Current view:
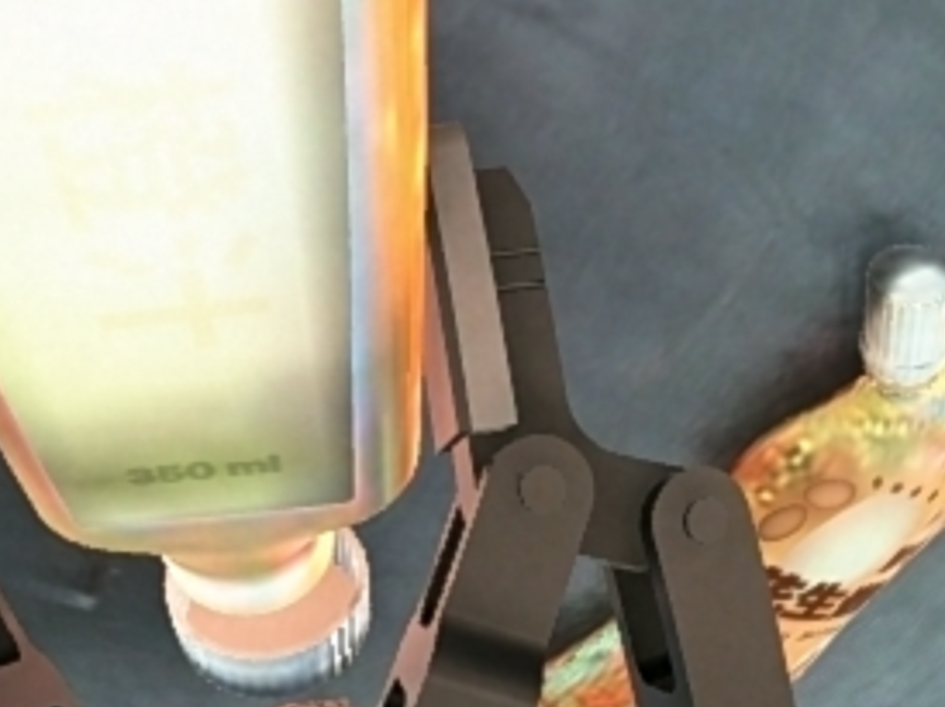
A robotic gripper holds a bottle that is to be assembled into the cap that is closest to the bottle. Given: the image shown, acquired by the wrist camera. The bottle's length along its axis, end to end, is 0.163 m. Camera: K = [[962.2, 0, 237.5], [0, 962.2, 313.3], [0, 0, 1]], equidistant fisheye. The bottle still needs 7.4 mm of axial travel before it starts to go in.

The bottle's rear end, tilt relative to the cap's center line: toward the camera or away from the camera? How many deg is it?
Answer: toward, 12 degrees
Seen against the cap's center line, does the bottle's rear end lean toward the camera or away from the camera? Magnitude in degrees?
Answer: toward, 12 degrees
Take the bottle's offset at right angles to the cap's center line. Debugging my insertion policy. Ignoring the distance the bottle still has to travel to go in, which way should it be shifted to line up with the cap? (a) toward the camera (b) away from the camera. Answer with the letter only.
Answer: a
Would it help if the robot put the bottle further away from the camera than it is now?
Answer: No
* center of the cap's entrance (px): (264, 574)
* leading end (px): (249, 538)
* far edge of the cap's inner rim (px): (251, 506)
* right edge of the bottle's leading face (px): (332, 520)
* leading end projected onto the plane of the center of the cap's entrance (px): (253, 561)
